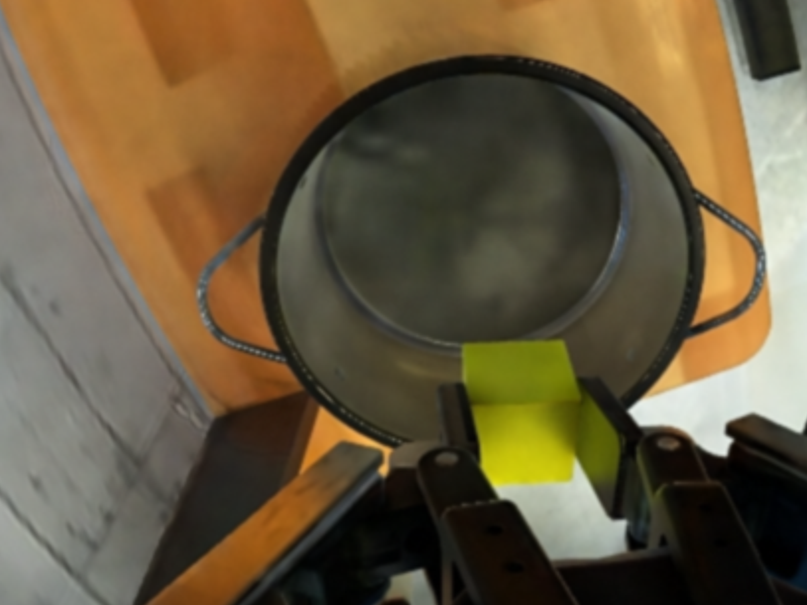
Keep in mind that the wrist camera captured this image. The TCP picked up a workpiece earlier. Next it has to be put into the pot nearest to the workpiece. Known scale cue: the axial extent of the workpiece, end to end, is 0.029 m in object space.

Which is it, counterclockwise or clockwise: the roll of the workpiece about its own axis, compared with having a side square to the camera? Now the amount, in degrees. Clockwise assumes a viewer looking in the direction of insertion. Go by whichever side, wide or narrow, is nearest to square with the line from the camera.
10 degrees clockwise
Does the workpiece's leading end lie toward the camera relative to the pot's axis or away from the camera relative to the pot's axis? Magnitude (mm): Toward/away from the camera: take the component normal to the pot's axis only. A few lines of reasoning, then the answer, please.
Leading end at x=511, y=381, pot at x=487, y=291
Gap along the axis ≈ 2.9 mm
Pushed straight in, it lands at x=510, y=376
Its miss has a component of 87.8 px away from the camera
Scale that way ≈ 2.95 px/mm
Offset = 87.8 / 2.95 = 29.8 mm
Answer: 29.8 mm away
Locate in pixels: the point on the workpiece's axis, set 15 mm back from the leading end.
x=517, y=412
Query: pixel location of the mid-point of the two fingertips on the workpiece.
x=518, y=407
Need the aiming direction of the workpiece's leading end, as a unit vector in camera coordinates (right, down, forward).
[0.02, -0.48, 0.88]
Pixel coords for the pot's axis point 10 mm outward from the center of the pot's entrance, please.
x=490, y=308
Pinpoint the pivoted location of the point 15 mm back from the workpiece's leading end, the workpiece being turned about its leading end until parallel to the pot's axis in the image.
x=517, y=412
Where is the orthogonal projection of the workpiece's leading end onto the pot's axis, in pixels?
x=488, y=295
